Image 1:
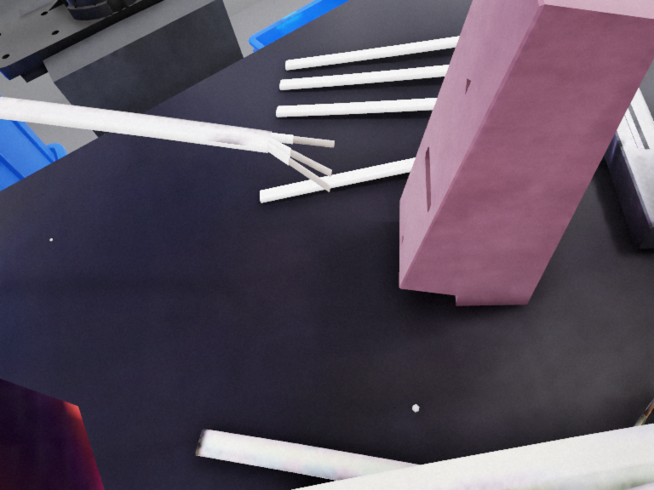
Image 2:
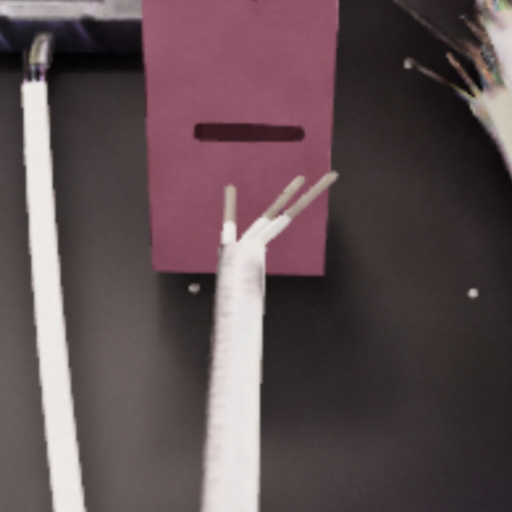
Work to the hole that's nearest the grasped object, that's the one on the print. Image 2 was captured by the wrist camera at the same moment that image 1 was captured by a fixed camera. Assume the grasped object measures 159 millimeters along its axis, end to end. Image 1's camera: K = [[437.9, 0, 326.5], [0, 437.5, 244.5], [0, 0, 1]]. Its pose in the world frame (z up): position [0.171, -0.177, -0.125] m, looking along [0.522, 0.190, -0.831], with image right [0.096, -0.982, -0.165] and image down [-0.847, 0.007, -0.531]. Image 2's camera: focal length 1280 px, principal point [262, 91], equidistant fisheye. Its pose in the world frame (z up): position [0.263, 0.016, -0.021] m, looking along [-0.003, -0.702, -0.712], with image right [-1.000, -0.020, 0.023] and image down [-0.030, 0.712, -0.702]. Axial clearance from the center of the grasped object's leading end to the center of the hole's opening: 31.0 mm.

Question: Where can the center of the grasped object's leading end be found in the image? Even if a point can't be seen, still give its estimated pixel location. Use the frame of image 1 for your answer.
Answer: [332, 165]
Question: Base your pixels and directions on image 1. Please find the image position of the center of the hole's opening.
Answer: [428, 178]
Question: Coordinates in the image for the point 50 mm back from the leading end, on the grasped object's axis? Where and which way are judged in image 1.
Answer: [161, 145]
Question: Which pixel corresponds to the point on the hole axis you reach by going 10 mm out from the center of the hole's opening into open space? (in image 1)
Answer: [397, 174]
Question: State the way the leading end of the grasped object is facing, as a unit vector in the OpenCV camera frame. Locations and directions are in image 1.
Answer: [0.99, 0.11, 0.02]
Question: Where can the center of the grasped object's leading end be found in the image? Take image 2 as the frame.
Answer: [281, 182]
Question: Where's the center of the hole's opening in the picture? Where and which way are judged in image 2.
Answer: [249, 132]
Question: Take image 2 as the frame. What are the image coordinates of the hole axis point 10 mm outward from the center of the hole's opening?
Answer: [248, 157]
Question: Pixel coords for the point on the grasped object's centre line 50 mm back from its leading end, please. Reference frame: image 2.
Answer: [285, 349]
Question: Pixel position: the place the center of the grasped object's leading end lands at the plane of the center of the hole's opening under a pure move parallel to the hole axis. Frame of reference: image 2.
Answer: [281, 102]
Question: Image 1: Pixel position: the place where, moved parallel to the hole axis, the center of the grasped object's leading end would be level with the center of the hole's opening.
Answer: [436, 178]
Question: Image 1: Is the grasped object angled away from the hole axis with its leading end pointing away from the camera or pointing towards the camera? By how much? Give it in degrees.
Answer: 0°
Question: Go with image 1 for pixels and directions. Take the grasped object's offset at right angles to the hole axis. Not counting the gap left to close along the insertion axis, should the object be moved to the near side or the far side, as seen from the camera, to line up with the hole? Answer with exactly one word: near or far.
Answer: far
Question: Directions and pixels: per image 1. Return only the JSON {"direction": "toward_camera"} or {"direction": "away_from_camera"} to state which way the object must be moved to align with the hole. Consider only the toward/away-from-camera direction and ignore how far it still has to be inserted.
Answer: {"direction": "away_from_camera"}
